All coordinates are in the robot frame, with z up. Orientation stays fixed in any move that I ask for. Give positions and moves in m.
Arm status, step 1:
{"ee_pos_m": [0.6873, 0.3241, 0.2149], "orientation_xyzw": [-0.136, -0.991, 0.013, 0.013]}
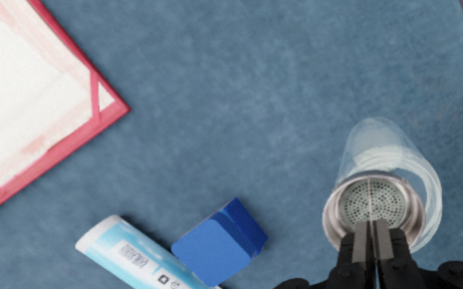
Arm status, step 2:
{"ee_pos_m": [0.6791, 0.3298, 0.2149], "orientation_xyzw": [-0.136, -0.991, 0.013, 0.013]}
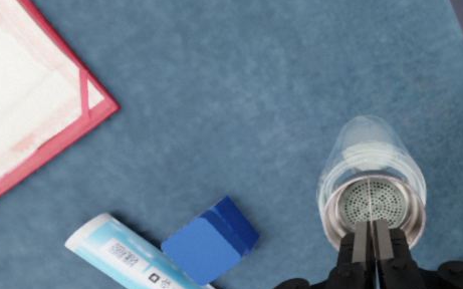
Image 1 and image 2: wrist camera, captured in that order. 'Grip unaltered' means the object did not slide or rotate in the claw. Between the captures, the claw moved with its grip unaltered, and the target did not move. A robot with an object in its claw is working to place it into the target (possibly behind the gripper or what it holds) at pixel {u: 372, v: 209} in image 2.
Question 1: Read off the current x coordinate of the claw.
0.6791

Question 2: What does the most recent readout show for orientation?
[-0.136, -0.991, 0.013, 0.013]

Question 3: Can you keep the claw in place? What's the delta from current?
[0.0000, 0.0000, 0.0000]
